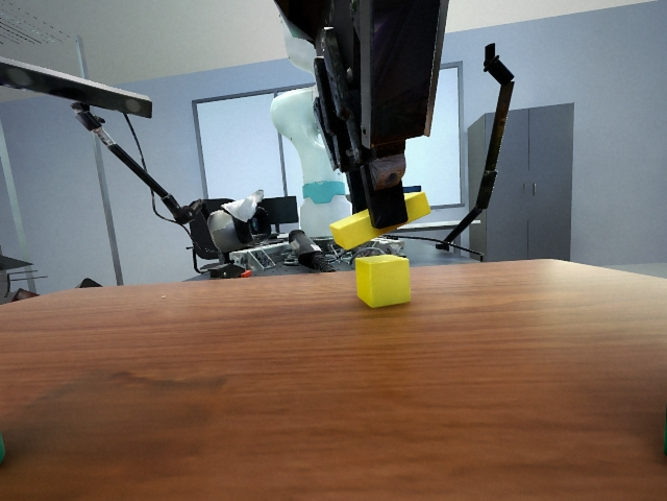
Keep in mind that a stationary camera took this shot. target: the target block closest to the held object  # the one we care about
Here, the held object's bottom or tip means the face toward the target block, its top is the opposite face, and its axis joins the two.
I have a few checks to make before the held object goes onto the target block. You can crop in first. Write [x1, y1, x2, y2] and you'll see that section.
[310, 180, 470, 340]
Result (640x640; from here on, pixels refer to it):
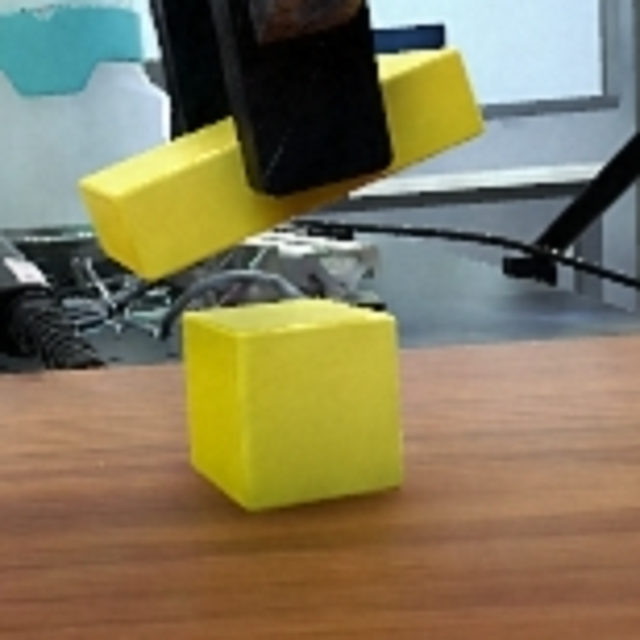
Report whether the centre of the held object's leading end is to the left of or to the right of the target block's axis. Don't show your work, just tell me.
Right
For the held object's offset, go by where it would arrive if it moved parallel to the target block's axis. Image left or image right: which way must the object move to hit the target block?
Image left
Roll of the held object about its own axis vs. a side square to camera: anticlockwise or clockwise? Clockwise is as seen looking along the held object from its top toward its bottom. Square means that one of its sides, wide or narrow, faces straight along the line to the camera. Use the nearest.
Anticlockwise
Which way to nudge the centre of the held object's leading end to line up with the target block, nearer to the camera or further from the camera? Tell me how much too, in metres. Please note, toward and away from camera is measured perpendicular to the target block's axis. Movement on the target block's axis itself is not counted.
Hard to tell from this view: probably between 0.0080 m nearer and 0.0130 m further. A closer look or another angle would help.
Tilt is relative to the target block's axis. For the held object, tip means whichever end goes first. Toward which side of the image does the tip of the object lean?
Right
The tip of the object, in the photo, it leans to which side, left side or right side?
right
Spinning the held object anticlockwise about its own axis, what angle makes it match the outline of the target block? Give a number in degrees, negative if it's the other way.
2
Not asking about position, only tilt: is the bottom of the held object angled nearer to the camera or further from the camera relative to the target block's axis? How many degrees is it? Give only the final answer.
12° further
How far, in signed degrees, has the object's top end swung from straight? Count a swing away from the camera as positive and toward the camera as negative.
-12°
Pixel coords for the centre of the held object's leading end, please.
(286, 198)
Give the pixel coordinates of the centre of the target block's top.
(282, 312)
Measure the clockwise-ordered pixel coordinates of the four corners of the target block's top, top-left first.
(177, 312), (322, 296), (401, 313), (234, 332)
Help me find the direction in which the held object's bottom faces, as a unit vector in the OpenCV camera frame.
[0.36, 0.90, 0.24]
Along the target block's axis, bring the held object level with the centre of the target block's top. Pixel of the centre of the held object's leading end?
(293, 316)
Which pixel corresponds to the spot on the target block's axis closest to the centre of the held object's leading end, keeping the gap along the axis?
(276, 198)
